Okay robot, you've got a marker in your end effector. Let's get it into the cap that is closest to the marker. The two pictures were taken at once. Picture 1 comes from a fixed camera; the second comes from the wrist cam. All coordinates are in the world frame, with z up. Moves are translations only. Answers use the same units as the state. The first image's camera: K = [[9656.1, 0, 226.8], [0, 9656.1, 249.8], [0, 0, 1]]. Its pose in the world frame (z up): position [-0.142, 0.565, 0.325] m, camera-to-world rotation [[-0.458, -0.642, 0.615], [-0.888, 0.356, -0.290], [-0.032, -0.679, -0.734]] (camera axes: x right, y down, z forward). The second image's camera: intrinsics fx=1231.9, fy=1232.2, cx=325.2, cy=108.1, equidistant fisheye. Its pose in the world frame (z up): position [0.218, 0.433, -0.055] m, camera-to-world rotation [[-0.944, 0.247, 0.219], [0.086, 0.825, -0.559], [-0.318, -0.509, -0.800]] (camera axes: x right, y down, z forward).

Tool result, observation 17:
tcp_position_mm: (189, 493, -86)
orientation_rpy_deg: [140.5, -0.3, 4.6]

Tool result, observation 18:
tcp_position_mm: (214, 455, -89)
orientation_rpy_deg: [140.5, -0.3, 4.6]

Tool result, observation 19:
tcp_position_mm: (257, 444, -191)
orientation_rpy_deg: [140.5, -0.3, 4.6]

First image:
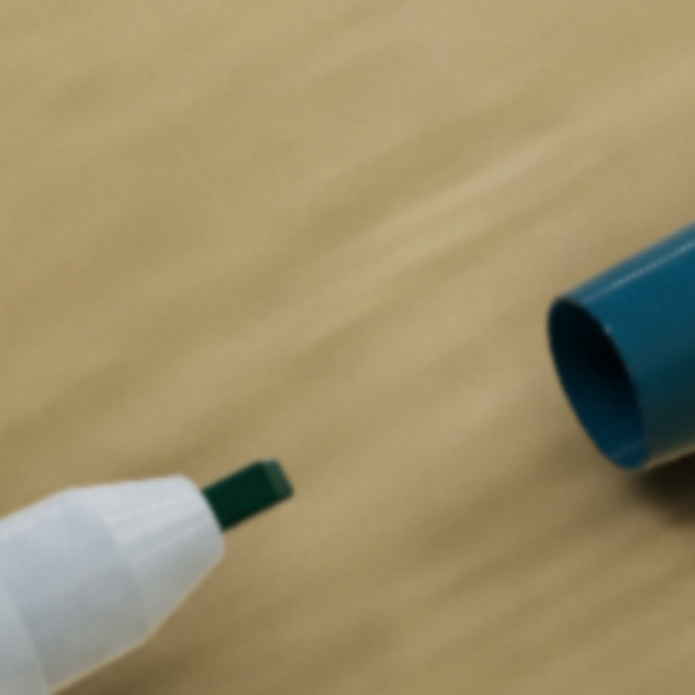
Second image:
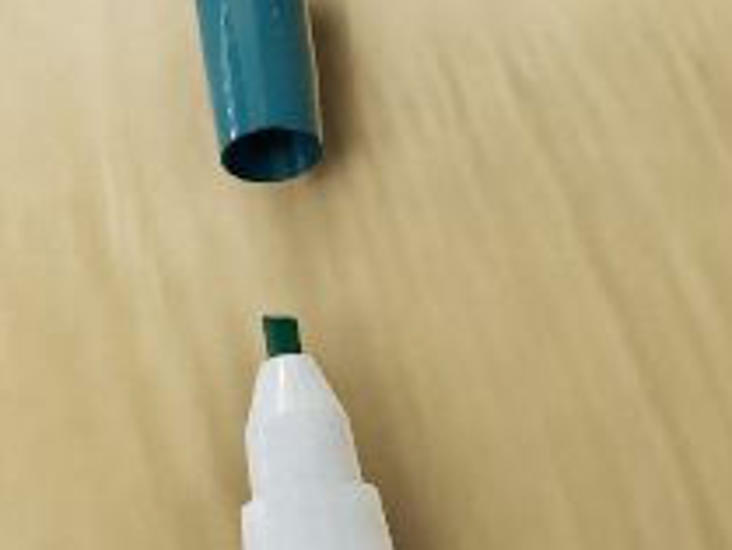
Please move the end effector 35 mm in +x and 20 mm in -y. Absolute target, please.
(292, 424, -191)
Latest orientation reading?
[140.5, -0.3, 4.6]
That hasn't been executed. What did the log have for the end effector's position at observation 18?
(214, 455, -89)
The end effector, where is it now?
(257, 444, -191)
